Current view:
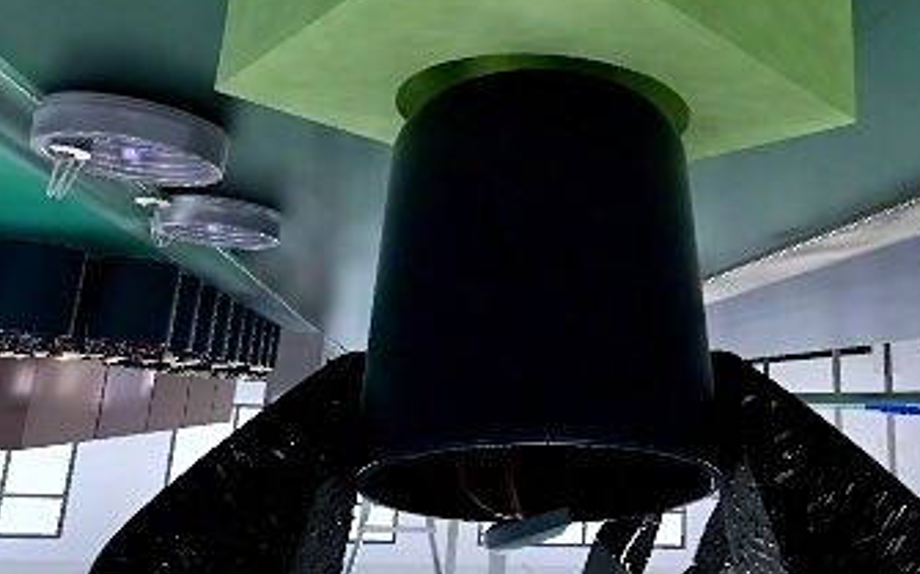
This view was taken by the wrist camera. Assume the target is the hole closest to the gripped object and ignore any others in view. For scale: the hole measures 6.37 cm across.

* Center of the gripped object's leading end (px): (539, 163)
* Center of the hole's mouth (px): (543, 118)
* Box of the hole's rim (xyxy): [395, 53, 690, 163]
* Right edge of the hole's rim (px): (687, 128)
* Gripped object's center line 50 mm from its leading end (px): (539, 385)
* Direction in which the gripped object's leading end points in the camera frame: [-0.02, -0.86, 0.52]
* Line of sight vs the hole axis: 69 deg
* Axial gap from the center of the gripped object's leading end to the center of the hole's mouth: 10.2 mm
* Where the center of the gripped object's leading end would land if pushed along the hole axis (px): (542, 119)
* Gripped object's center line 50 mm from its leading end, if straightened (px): (525, 399)
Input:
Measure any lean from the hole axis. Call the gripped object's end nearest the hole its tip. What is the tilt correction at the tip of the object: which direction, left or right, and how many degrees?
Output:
Right, 3°
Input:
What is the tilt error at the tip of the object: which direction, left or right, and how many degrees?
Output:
Left, 3°
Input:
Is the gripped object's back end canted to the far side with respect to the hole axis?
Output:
No
